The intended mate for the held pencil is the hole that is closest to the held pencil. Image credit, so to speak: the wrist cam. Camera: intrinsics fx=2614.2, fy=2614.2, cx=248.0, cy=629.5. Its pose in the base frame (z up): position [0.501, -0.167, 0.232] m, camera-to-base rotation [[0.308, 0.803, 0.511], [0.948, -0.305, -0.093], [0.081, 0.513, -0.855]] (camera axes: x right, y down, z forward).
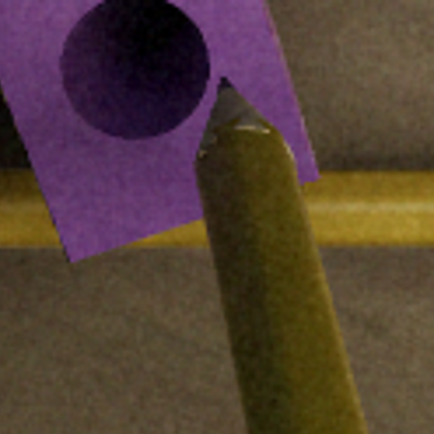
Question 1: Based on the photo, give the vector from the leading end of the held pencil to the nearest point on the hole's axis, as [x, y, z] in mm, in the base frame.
[-1.3, -6.6, 0.0]
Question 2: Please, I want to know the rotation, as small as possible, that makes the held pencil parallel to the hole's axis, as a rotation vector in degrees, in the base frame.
[0, -4, 0]
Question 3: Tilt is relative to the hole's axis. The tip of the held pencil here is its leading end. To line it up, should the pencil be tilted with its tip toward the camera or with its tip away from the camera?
Tilt it 3.8° with its tip away from the camera.
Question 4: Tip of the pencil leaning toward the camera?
Yes
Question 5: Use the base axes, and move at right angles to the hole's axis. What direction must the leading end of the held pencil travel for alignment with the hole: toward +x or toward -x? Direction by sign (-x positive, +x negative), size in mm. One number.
1.3
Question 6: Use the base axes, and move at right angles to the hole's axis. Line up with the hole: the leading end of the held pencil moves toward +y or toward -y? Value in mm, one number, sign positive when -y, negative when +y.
6.6
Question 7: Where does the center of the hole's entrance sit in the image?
(135, 68)
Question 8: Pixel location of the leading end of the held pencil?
(223, 79)
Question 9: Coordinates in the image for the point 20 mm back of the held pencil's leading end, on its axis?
(249, 189)
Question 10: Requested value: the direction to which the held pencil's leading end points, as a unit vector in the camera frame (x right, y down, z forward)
[-0.10, -0.57, 0.82]
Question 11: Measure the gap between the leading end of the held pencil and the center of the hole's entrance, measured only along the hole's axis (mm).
5.7
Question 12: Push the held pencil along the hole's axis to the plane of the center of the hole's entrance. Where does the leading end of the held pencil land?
(218, 56)
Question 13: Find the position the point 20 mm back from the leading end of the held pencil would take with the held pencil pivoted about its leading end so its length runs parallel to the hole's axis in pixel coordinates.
(244, 172)
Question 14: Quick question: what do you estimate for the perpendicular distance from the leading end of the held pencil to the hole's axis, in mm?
6.7
